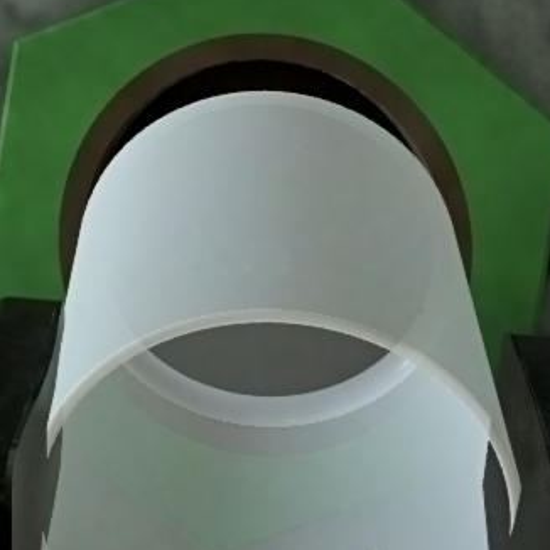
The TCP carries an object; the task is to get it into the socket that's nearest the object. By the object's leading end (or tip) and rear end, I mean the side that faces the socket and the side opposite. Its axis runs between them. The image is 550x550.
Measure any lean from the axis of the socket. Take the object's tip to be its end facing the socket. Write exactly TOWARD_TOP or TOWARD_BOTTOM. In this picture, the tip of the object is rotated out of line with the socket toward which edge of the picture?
TOWARD_TOP

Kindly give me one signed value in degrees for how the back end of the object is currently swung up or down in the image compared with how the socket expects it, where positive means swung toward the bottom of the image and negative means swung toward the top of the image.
+25°

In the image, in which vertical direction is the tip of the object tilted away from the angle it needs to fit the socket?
Up
